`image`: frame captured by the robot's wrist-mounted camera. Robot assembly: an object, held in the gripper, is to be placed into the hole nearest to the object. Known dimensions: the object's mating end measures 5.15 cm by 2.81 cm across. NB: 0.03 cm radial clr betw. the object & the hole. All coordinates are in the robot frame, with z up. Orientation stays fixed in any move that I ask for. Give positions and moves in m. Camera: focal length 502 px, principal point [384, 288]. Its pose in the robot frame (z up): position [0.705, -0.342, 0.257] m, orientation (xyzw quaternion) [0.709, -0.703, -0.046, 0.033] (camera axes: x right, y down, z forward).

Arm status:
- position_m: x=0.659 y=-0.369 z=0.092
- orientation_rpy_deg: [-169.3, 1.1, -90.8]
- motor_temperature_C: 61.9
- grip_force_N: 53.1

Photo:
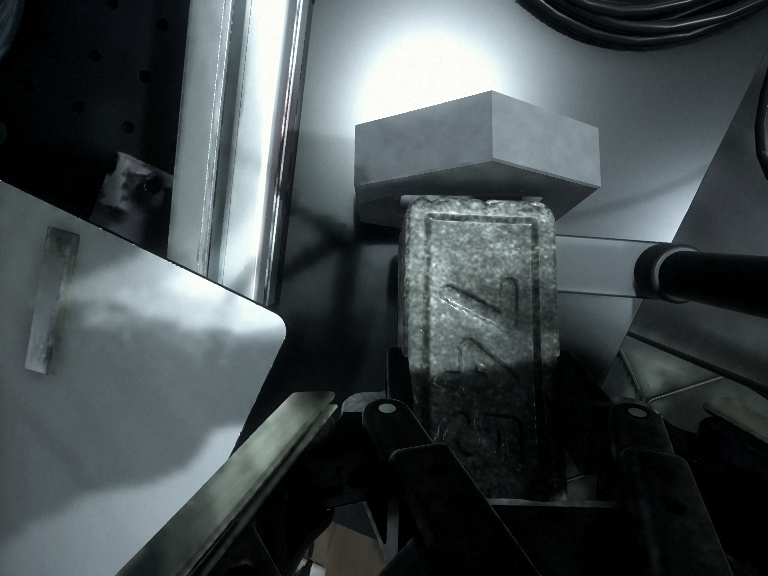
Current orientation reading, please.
[-169.3, 1.1, -90.8]
